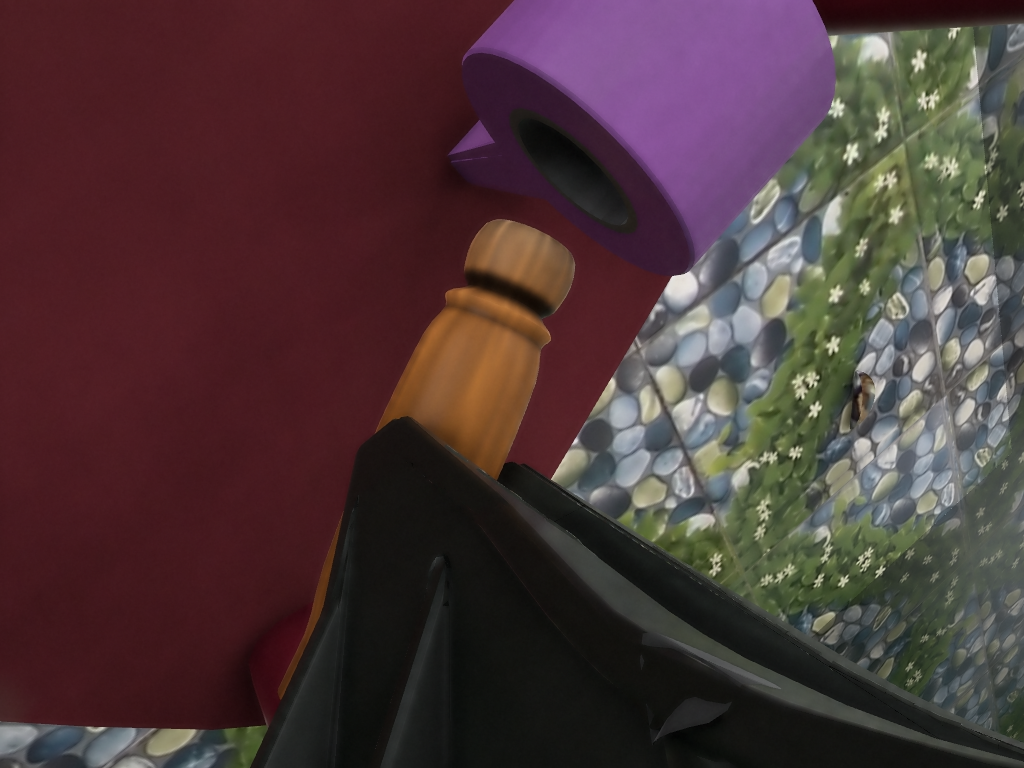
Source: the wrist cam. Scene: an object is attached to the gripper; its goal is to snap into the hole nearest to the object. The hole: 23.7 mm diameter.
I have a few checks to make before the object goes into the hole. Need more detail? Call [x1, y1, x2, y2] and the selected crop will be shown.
[270, 0, 790, 520]
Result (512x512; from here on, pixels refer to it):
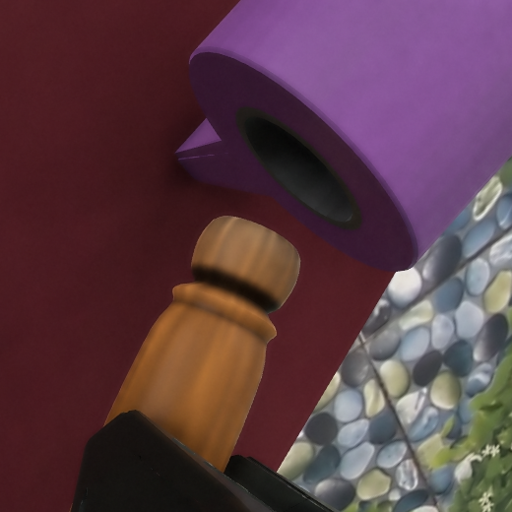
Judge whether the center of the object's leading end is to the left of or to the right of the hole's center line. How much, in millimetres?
Right, 2.4 mm
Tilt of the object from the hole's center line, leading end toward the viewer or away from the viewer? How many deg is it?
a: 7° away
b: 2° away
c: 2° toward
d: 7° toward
a
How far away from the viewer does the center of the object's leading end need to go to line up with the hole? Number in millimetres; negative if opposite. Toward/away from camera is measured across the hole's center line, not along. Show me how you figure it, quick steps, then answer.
Leading end at [258, 236], hole at [297, 171]
Gap along the axis ≈ 11.6 mm
Pushed straight in, it lands at [302, 187]
Its miss has a component of 8.1 px away from the viewer
Scale that way ≈ 1.72 px/mm
Offset = 8.1 / 1.72 = 4.7 mm
Final answer: -4.7
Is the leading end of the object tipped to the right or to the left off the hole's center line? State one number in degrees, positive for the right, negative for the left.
-17
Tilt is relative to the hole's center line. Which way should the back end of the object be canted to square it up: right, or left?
It should be canted left.
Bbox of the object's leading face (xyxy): [213, 211, 303, 260]
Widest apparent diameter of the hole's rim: 145 px
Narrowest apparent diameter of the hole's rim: 43 px
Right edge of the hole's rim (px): [349, 220]
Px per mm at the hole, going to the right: 6.0
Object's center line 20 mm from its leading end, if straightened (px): [181, 322]
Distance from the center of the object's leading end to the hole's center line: 5.3 mm
